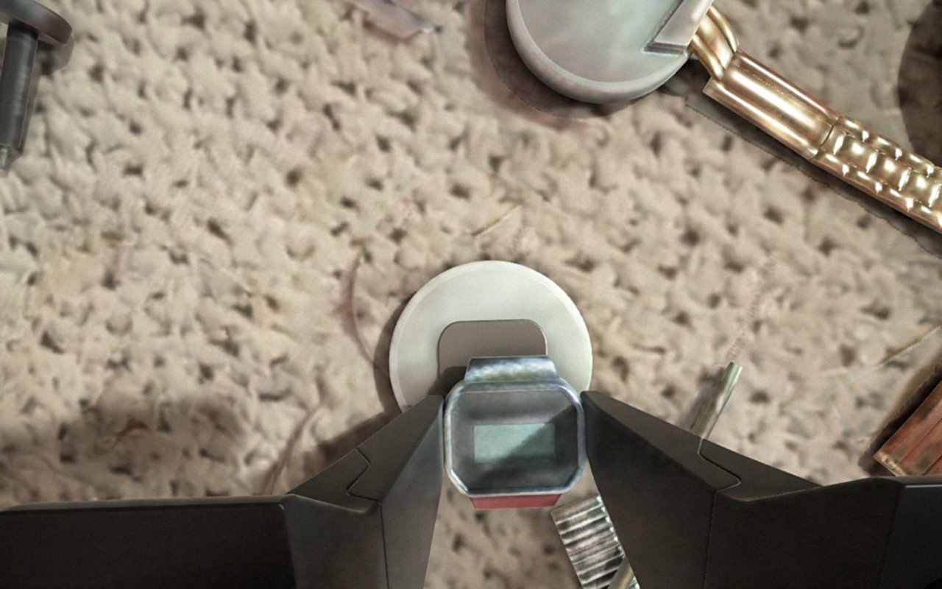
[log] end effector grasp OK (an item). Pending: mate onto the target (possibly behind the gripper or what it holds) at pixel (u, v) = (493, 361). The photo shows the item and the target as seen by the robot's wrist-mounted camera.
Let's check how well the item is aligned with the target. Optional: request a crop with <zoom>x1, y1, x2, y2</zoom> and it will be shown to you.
<zoom>380, 220, 730, 570</zoom>
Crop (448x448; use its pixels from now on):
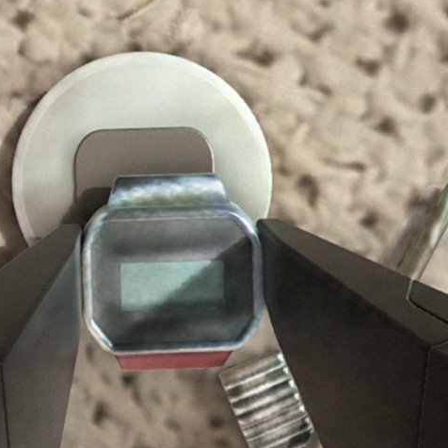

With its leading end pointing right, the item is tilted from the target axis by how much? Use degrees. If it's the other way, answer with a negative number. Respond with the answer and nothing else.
0

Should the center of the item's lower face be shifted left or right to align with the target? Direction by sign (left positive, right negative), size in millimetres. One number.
4.4

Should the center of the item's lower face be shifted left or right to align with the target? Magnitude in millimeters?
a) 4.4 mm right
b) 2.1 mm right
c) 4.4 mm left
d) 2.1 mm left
c

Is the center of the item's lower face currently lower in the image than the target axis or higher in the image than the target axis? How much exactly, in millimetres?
lower, 16.3 mm

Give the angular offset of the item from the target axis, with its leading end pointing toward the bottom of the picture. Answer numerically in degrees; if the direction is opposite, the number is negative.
0

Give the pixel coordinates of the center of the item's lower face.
(168,268)

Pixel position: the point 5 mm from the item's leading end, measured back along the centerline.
(171,277)

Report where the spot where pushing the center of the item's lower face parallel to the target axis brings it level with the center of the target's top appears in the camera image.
(165,257)

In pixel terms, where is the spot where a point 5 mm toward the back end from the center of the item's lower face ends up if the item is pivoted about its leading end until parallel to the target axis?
(170,277)
